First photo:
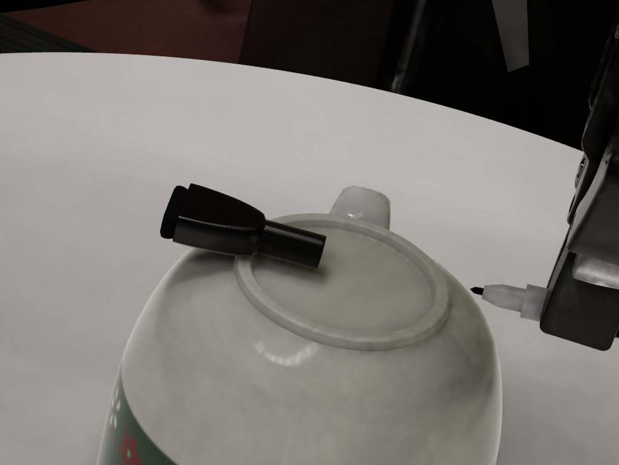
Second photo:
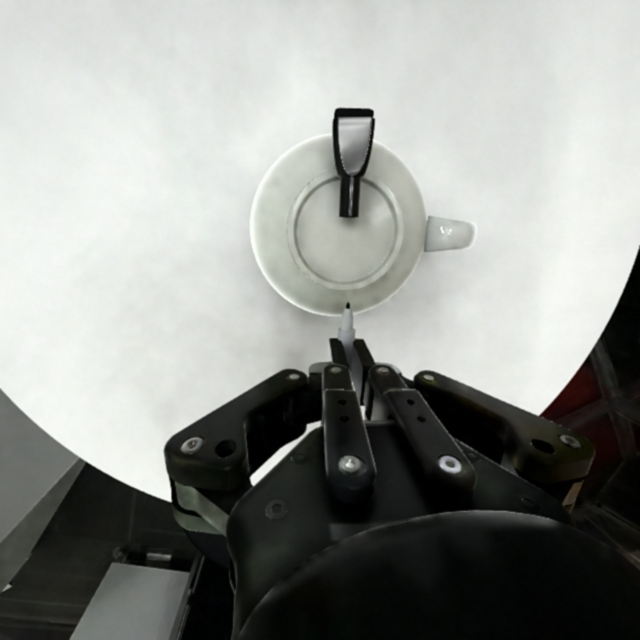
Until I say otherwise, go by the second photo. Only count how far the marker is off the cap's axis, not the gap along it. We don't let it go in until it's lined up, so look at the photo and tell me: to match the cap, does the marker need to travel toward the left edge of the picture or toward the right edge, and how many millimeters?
Toward the left edge, 2.0 mm
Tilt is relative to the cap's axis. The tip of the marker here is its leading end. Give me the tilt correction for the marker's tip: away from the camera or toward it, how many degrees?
Toward the camera, 4°
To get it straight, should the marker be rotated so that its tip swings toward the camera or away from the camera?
Toward the camera
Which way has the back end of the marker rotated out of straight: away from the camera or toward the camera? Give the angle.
Toward the camera, 4°
